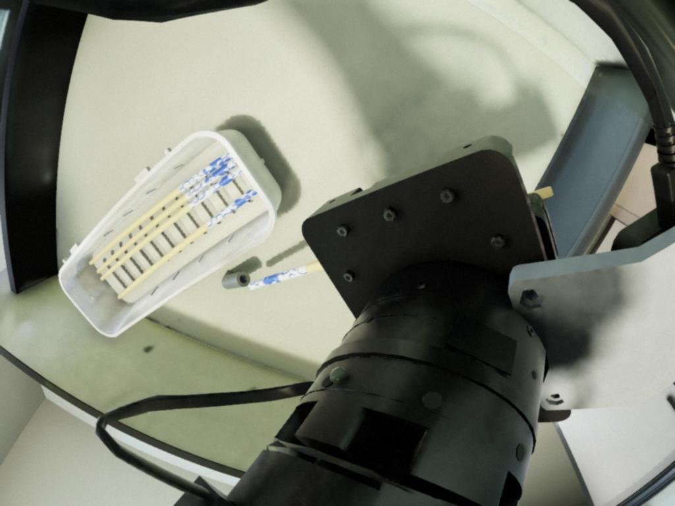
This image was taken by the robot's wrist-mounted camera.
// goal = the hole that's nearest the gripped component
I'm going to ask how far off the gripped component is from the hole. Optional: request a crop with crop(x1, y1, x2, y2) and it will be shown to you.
crop(210, 230, 310, 330)
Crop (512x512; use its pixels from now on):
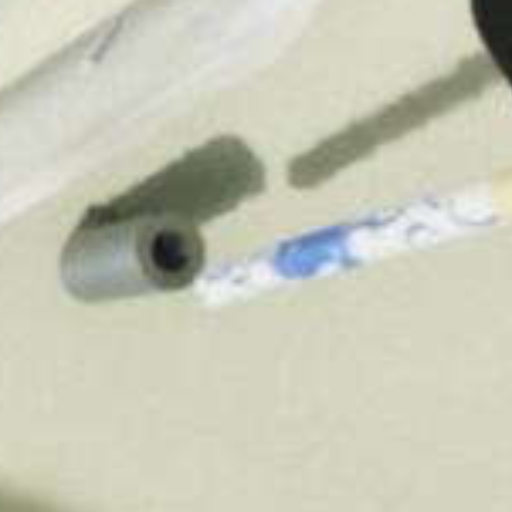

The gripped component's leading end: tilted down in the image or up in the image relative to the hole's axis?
down

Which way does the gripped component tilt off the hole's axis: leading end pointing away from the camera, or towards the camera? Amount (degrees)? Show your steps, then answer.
Leading end at [209, 287]
50 mm back along its center line: [392, 231]
If it were straight, that would be at [367, 263]
The difference has a component of 33.0 px away from the camera
At about 5.48 px/mm, that's 33.0 / 5.48 = 6.0 mm
Its tail end leans asin(6.0 / 50) = 7° that way, so its leading end points towards the camera
Answer: towards, 7°

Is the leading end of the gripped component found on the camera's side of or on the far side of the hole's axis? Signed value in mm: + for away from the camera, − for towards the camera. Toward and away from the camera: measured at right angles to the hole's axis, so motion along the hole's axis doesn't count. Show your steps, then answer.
Leading end at [209, 287], hole at [171, 251]
Gap along the axis ≈ 6.8 mm
Pushed straight in, it lands at [191, 290]
Its miss has a component of 12.9 px away from the camera
Scale that way ≈ 4.98 px/mm
Offset = 12.9 / 4.98 = 2.6 mm
Answer: 2.6

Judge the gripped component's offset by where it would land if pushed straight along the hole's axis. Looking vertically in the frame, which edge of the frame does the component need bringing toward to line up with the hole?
The top edge

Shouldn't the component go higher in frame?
Yes

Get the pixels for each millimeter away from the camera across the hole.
5.0

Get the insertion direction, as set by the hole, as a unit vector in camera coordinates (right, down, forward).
[-0.68, 0.16, 0.72]

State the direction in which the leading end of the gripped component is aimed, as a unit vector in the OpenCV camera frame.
[-0.74, 0.25, 0.62]

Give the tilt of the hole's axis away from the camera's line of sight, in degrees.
27°
